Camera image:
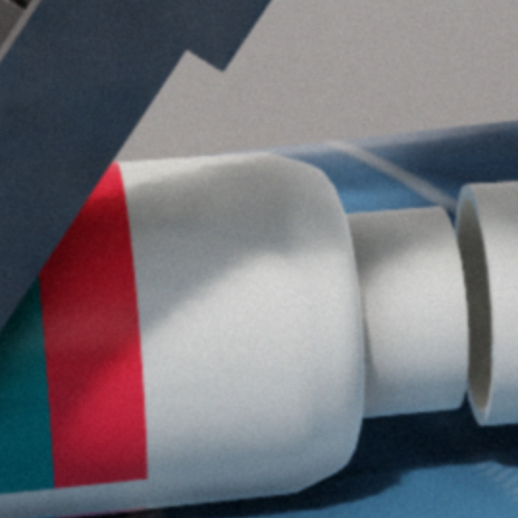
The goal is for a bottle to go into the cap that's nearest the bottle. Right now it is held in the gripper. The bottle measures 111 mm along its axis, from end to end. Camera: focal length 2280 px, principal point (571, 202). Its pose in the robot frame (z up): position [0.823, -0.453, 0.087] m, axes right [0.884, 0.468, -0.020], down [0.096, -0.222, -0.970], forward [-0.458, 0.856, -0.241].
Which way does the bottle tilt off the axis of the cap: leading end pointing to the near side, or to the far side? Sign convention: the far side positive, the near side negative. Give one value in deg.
2.9

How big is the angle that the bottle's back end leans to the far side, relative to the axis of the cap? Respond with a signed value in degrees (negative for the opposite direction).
-2.9

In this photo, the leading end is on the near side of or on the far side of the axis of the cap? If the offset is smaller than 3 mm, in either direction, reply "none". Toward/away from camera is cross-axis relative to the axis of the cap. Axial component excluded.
none

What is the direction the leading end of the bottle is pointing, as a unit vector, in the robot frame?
[0.74, 0.68, -0.01]

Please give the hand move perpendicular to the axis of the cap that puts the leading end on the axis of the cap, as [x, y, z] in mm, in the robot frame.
[0.1, -0.1, 0.1]
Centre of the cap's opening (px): (473, 304)
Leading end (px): (447, 307)
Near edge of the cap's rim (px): (489, 303)
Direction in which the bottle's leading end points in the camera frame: [0.97, -0.07, 0.24]
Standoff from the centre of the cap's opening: 0.27 cm
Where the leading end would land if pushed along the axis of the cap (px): (472, 305)
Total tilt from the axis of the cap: 3.1°
